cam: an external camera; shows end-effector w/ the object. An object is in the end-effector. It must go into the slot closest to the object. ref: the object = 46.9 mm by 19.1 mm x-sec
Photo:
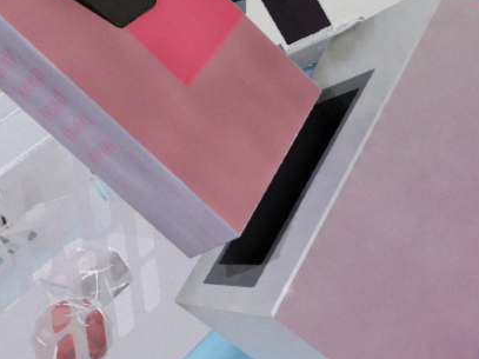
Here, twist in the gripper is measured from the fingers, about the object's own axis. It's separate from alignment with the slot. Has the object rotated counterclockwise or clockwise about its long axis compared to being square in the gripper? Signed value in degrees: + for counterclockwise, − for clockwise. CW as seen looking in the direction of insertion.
0

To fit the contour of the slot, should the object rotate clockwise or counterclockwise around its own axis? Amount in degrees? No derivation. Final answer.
Clockwise, 15 degrees

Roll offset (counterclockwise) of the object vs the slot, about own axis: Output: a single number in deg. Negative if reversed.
15

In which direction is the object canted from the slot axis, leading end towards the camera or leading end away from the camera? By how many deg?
Towards, 3 degrees

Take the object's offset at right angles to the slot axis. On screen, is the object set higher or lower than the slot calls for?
lower

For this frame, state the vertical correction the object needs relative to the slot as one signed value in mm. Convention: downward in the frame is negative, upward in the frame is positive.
+3.4 mm

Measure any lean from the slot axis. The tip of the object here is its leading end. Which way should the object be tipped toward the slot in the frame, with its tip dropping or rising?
rising

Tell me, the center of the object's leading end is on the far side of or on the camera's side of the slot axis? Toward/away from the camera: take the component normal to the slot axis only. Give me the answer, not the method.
Camera's side

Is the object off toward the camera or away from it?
toward

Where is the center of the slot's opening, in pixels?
[289, 175]

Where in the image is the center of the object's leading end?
[259, 170]

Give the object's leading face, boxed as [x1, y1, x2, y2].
[189, 90, 323, 260]

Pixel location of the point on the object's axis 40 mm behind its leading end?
[129, 47]

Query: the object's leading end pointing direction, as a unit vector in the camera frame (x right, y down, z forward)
[0.72, 0.68, 0.15]

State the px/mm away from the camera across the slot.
1.5

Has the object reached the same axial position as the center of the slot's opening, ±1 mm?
No

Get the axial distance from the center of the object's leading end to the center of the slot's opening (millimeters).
9.0 mm

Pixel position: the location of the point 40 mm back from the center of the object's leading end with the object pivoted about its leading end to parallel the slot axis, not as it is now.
[119, 58]

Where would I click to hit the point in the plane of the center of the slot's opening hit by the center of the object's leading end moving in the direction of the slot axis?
[289, 194]
